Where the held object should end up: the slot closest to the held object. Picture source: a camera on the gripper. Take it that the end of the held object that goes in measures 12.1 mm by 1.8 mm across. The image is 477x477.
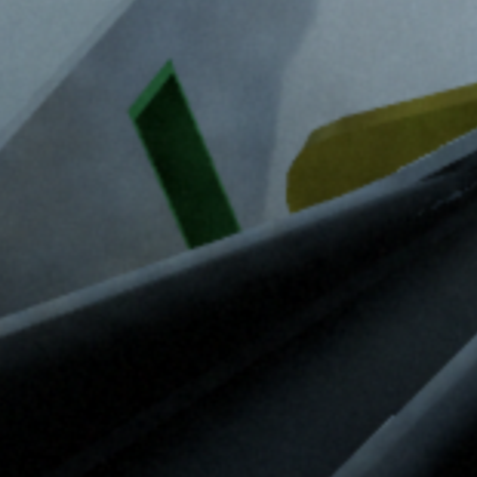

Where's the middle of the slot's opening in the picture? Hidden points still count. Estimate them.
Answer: [199, 201]
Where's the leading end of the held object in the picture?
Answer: [303, 222]
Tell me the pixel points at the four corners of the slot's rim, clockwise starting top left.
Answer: [172, 72], [257, 274], [225, 328], [134, 120]
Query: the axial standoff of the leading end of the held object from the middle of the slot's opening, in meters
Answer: 0.004
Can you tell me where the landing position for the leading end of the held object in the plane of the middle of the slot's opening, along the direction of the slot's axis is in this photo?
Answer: [246, 228]
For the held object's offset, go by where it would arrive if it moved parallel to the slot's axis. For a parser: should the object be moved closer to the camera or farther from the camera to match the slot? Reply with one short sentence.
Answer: It should be moved closer to the camera.
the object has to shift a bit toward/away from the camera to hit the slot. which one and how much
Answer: toward, 5 mm
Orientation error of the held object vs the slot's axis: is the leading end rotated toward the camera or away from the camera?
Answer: away
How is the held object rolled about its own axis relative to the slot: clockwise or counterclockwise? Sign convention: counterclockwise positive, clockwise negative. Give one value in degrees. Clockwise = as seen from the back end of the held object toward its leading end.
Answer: +1.1
